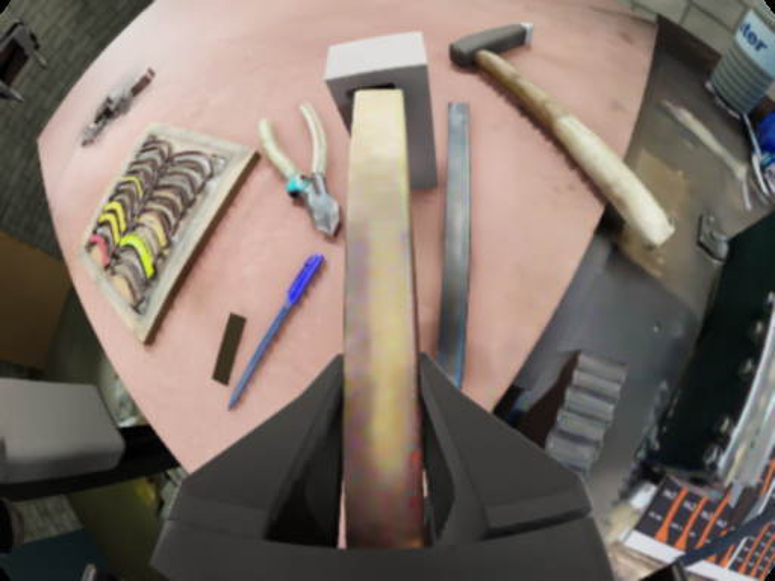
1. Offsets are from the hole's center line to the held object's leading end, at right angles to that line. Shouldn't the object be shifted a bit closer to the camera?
No
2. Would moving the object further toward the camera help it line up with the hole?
No
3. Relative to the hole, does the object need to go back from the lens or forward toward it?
Back from the lens, 4.0 mm.
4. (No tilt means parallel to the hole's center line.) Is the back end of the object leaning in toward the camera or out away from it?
toward
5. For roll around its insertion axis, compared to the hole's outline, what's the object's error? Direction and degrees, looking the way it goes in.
Clockwise 10°
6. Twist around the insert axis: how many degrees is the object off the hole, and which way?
10°, clockwise
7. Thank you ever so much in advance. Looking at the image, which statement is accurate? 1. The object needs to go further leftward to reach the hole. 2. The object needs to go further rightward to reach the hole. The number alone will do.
1
